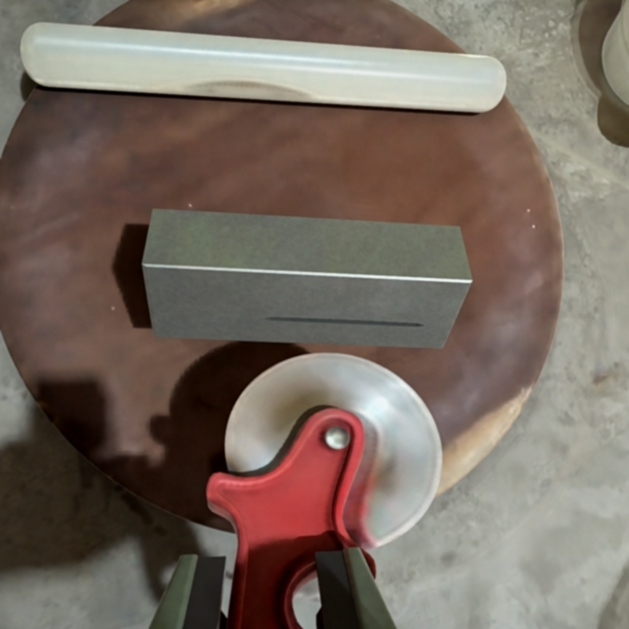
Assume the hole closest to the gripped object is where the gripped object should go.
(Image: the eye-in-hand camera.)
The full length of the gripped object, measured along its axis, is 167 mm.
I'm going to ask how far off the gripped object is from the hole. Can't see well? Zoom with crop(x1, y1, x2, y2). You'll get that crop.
crop(110, 279, 460, 629)
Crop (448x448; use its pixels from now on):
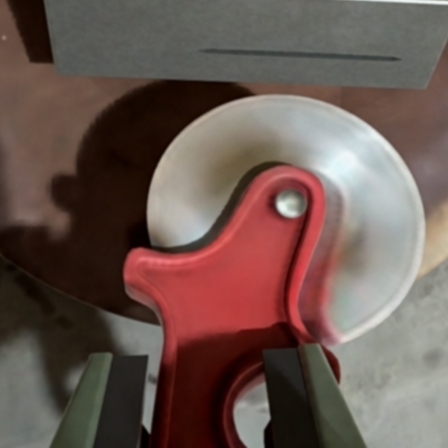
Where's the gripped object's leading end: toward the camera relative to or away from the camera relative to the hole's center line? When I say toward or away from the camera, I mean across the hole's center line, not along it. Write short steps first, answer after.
Leading end at [282, 94], hole at [300, 54]
Gap along the axis ≈ 13.1 mm
Pushed straight in, it lands at [280, 58]
Its miss has a component of 2.1 px away from the camera
Scale that way ≈ 2.11 px/mm
Offset = 2.1 / 2.11 = 1.0 mm
So: away
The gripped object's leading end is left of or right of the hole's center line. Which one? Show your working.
Leading end at [282, 94], hole at [300, 54]
Gap along the axis ≈ 13.1 mm
Pushed straight in, it lands at [280, 58]
Its miss has a component of 20.5 px left
Scale that way ≈ 3.45 px/mm
Offset = 20.5 / 3.45 = 5.9 mm
So: left
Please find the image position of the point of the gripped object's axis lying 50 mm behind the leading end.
[290, 263]
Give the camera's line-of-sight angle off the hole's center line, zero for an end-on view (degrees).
52°
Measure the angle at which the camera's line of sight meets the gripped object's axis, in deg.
55°
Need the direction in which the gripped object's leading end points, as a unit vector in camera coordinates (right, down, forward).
[-0.03, -0.78, 0.63]
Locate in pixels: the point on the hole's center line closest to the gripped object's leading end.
[303, 91]
